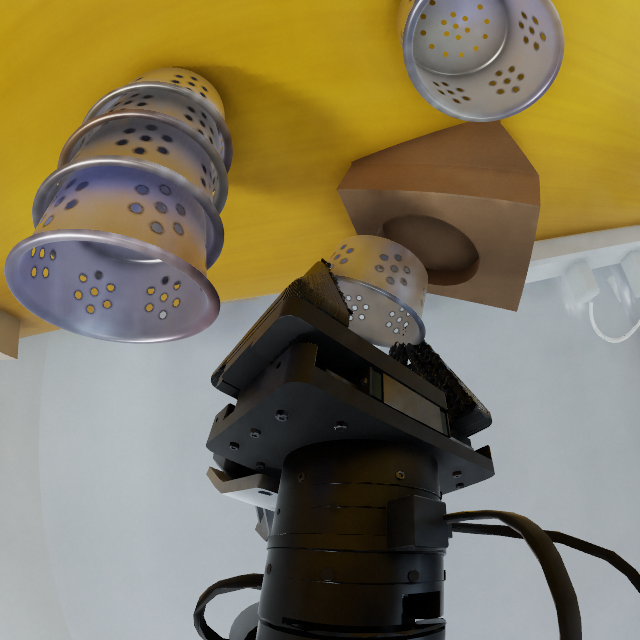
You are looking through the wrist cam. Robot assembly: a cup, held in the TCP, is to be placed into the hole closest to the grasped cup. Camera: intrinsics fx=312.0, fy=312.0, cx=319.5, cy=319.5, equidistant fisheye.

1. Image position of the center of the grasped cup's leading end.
(381, 267)
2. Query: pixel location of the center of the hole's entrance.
(426, 253)
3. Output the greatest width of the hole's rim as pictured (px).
108
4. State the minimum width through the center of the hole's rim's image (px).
65
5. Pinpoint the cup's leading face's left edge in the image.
(336, 250)
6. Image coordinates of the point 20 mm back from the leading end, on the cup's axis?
(370, 294)
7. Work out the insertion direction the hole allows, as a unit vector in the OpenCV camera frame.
[0.41, -0.86, 0.31]
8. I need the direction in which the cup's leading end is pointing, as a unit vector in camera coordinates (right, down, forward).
[0.40, -0.85, 0.34]
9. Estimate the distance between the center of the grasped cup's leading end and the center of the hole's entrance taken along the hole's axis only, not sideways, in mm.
17.3
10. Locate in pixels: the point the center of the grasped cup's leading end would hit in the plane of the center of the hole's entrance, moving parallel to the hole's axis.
(390, 246)
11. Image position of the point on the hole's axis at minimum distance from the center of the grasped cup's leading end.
(419, 276)
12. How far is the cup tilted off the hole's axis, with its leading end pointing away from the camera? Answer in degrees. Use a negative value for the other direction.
1
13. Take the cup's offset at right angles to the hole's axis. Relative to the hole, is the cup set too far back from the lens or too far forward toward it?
Too far back from the lens, 6.4 mm.
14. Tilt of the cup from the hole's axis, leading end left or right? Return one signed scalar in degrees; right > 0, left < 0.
-1
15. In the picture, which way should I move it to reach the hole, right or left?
right
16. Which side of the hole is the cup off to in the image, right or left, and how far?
Left, 23.2 mm
